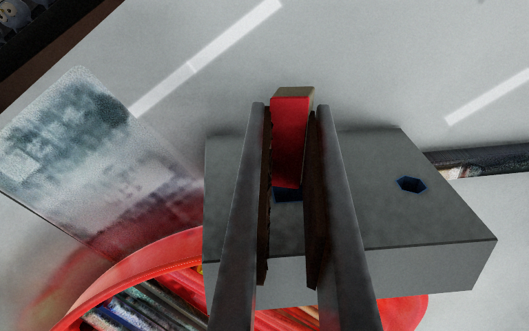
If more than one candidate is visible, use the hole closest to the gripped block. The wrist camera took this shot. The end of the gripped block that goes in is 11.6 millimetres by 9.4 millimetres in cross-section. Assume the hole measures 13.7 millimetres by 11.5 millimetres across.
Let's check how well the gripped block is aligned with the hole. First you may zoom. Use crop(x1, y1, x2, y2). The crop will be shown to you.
crop(160, 90, 370, 300)
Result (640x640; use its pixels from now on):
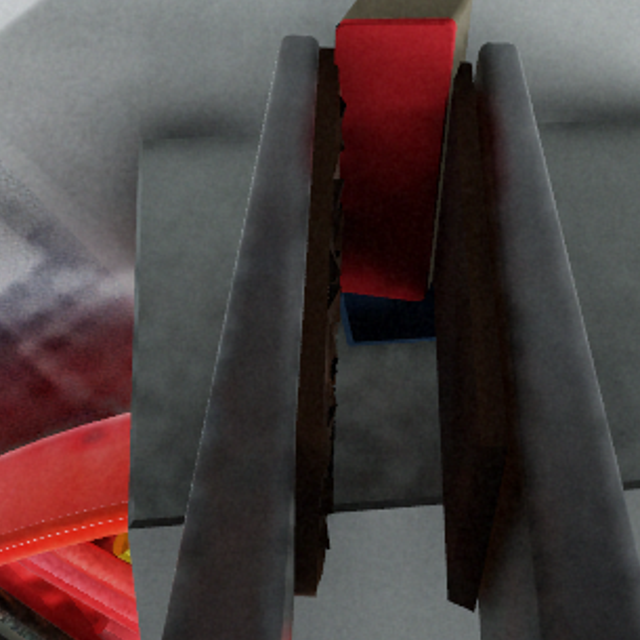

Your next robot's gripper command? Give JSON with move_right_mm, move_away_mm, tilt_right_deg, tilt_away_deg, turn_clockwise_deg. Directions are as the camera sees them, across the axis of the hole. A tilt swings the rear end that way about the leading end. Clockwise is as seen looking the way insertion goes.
{"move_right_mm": 2.1, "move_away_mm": 5.2, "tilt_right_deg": 0, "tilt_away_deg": -1, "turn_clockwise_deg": -24}

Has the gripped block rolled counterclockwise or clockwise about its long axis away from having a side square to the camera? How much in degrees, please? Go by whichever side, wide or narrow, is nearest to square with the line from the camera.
Clockwise, 12.7°

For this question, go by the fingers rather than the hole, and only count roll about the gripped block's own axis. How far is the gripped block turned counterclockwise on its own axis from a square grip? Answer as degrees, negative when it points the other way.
-15.7
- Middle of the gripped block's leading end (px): (386, 276)
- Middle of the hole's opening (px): (401, 309)
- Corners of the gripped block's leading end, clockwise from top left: (351, 246), (441, 263), (423, 309), (328, 290)
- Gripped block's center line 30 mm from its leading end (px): (399, 35)
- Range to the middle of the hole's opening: 13.9 cm
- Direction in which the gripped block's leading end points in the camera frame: [-0.01, 0.83, 0.56]
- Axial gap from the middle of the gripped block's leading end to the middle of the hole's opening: 9 mm
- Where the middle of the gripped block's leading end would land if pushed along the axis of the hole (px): (382, 334)
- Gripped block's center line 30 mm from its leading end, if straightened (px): (401, 36)
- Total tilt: 0.6°
